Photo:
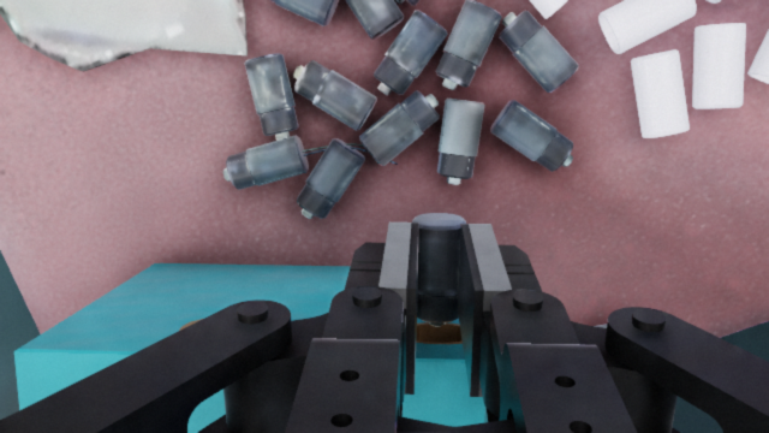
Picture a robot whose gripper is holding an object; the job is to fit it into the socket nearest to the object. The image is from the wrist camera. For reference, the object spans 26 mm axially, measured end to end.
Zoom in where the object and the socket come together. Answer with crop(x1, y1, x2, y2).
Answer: crop(350, 180, 530, 360)
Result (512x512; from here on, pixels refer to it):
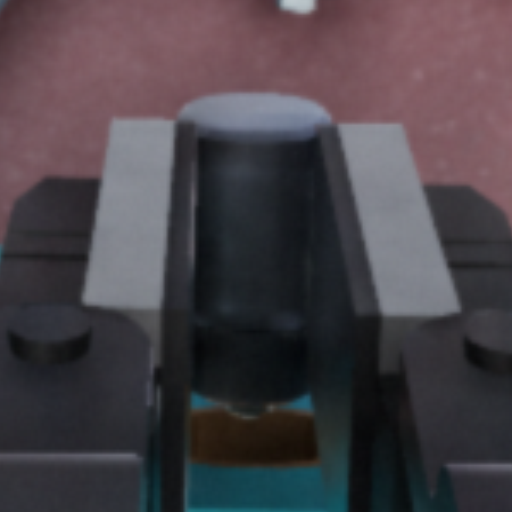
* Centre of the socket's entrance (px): [252, 435]
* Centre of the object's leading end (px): [248, 408]
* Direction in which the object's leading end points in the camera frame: [0.01, 0.94, 0.33]
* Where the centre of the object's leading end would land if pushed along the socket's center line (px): [248, 437]
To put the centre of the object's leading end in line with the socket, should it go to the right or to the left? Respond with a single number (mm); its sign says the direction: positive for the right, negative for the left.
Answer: 0.4
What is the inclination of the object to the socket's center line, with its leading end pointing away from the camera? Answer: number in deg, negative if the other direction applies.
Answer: 9.1
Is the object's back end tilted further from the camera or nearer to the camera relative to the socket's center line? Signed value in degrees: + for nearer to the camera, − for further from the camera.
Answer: 9.1
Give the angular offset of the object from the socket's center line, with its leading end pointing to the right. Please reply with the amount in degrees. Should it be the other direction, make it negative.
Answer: -0.2
